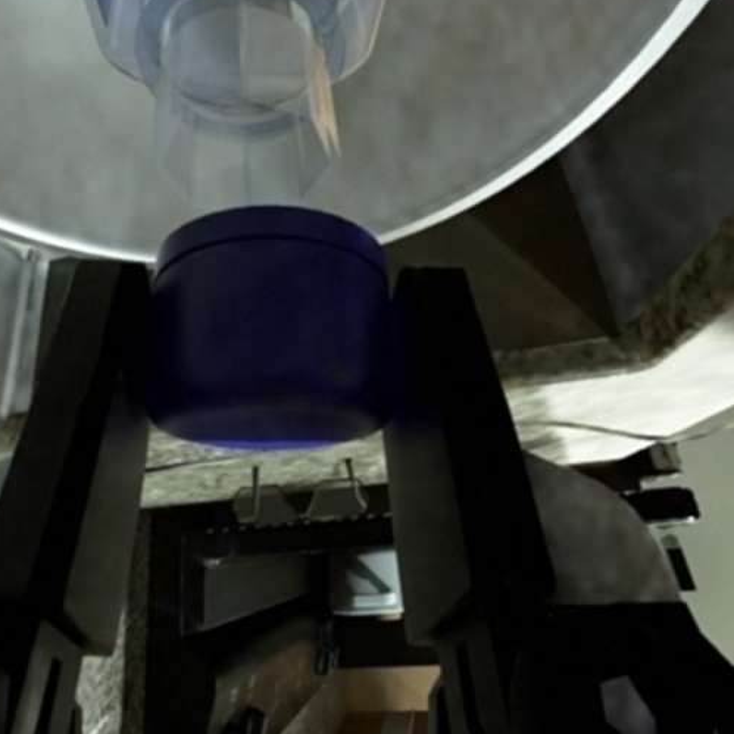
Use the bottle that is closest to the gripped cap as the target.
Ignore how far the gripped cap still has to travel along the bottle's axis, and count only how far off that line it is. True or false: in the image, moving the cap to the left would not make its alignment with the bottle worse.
True

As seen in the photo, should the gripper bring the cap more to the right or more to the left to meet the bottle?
It should bring it more to the left.

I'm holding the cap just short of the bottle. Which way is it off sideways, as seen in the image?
Right.

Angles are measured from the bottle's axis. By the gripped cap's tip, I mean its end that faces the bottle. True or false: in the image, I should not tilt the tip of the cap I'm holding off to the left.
False

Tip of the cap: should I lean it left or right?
Left.

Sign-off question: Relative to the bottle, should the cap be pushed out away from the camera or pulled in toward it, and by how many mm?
In toward the camera, 6.3 mm
